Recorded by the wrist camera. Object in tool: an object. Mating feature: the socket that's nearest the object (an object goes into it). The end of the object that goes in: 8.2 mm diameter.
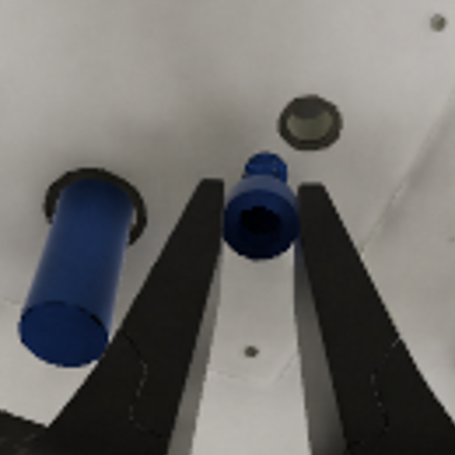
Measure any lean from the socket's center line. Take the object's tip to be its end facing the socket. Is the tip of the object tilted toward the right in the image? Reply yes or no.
yes
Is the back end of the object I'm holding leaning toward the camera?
Yes.
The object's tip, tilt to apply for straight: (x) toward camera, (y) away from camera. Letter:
x
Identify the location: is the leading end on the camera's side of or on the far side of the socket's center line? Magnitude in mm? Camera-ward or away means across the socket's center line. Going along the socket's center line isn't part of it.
4.5 mm to the far side
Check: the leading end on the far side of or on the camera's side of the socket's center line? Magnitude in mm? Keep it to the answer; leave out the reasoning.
4.5 mm to the far side
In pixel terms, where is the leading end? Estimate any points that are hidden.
[265, 171]
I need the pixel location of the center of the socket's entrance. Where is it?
[310, 124]
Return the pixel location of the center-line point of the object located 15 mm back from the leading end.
[262, 198]
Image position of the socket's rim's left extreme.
[287, 126]
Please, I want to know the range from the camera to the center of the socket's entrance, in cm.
18.5 cm
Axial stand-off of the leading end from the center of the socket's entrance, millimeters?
8.9 mm
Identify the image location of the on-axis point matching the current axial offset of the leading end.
[313, 146]
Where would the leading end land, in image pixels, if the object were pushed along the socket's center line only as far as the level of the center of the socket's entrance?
[265, 147]
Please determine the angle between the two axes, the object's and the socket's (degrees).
13
